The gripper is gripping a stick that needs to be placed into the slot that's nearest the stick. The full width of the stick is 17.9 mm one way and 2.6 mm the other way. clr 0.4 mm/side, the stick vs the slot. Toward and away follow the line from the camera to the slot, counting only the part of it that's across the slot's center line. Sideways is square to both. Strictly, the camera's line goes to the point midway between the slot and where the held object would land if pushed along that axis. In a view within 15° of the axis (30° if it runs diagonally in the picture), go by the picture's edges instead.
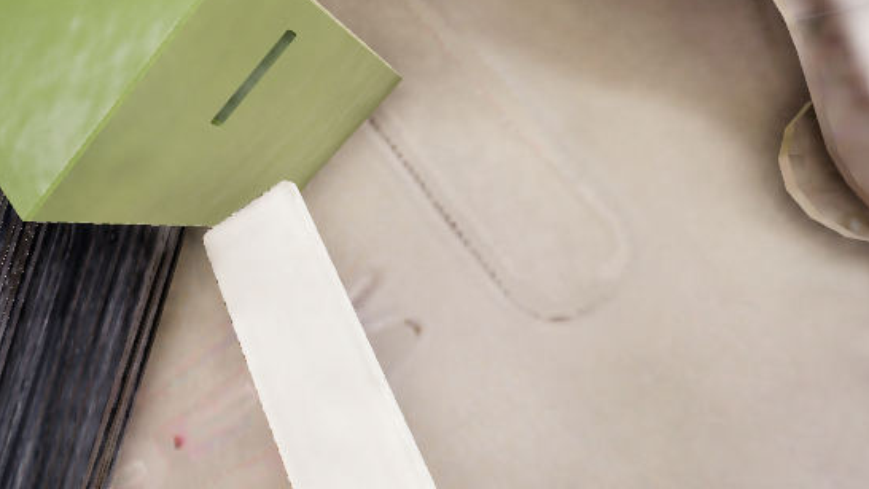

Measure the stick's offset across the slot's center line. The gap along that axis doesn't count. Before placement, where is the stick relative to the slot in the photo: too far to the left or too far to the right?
It's too far to the left.
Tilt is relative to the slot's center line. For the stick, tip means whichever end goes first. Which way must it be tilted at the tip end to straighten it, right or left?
left
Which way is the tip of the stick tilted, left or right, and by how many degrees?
Right, 17 degrees
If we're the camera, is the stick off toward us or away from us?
away from us
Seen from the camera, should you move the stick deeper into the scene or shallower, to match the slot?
Shallower
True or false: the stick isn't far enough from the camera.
False
